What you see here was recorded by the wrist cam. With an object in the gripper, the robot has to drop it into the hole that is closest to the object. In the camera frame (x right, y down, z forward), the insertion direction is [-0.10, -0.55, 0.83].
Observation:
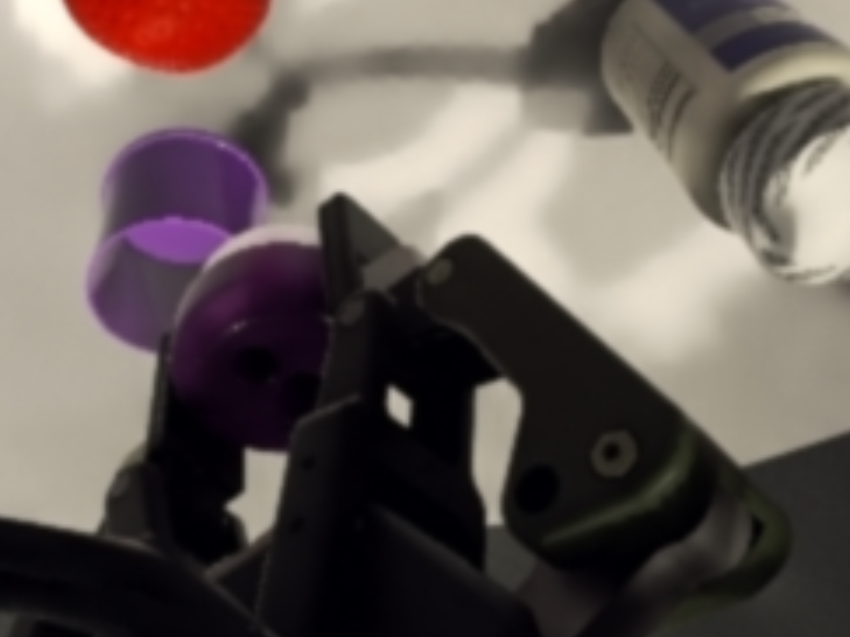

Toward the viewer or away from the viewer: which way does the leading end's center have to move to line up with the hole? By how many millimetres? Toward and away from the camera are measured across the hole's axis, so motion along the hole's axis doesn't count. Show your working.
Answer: Leading end at [286, 300], hole at [176, 291]
Gap along the axis ≈ 21.1 mm
Pushed straight in, it lands at [283, 245]
Its miss has a component of 47.4 px toward the viewer
Scale that way ≈ 3.25 px/mm
Offset = 47.4 / 3.25 = 14.6 mm
=> Away, 14.6 mm

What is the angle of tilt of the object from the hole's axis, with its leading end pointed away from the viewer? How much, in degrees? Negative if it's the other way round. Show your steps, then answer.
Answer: Leading end at [286, 300]
20 mm back along its center line: [283, 357]
If it were straight, that would be at [289, 362]
The difference has a component of 4.5 px toward the viewer
At about 3.64 px/mm, that's 4.5 / 3.64 = 1.2 mm
Its rear end leans asin(1.2 / 20) = 3° that way, so its leading end points away from the viewer
=> 3
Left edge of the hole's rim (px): [90, 289]
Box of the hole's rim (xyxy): [90, 223, 259, 352]
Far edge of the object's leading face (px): [281, 370]
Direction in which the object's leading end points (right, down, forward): [-0.05, -0.49, 0.87]
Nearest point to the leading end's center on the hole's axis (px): [170, 348]
